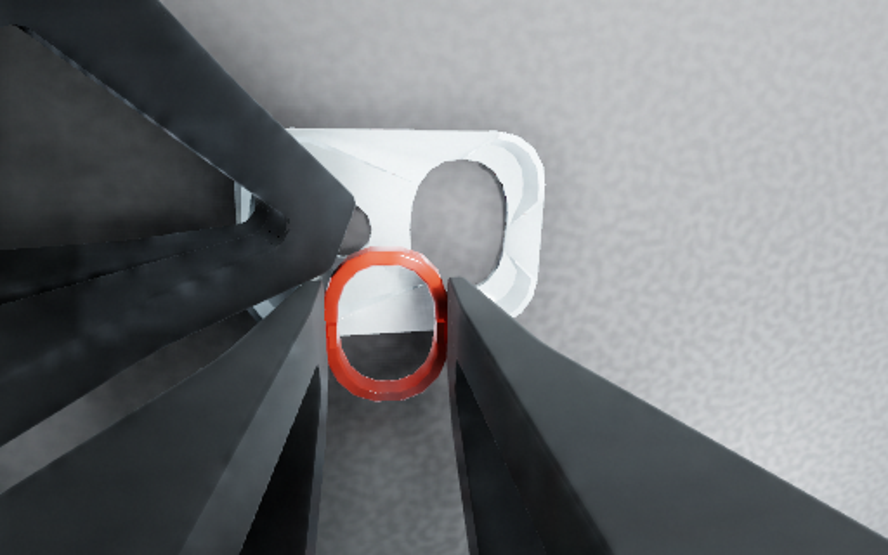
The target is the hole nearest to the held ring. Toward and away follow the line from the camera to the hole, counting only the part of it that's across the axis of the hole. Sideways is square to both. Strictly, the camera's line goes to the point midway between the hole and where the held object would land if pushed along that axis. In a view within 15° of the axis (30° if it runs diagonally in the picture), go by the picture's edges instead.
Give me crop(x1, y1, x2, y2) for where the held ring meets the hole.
crop(190, 35, 710, 555)
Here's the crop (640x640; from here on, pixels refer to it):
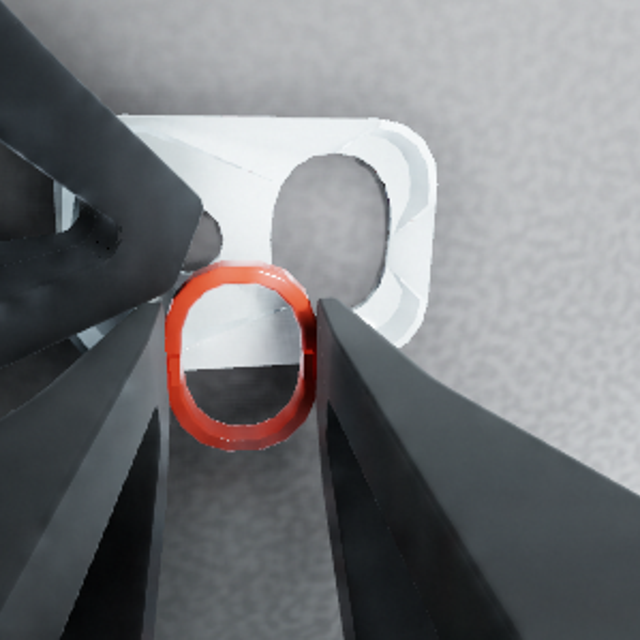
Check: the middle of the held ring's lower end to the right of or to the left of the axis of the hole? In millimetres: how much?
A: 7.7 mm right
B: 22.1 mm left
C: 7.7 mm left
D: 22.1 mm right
C
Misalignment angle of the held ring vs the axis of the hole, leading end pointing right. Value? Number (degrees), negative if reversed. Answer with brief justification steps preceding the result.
Leading end at (241, 352)
10 mm back along its center line: (242, 384)
If it were straight, that would be at (251, 380)
The difference has a component of 9.9 px left
At about 7.69 px/mm, that's 9.9 / 7.69 = 1.3 mm
Its rear end leans asin(1.3 / 10) = 7° that way, so its leading end points right
So: 7
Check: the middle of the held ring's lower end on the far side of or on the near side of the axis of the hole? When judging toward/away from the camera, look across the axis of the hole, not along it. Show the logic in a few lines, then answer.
Leading end at (241, 352), hole at (254, 247)
Gap along the axis ≈ 3.1 mm
Pushed straight in, it lands at (239, 344)
Its miss has a component of 82.3 px to the far side
Scale that way ≈ 6.53 px/mm
Offset = 82.3 / 6.53 = 12.6 mm
So: Far side
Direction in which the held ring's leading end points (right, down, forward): [-0.10, -0.35, 0.93]
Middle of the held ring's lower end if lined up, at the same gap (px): (257, 253)
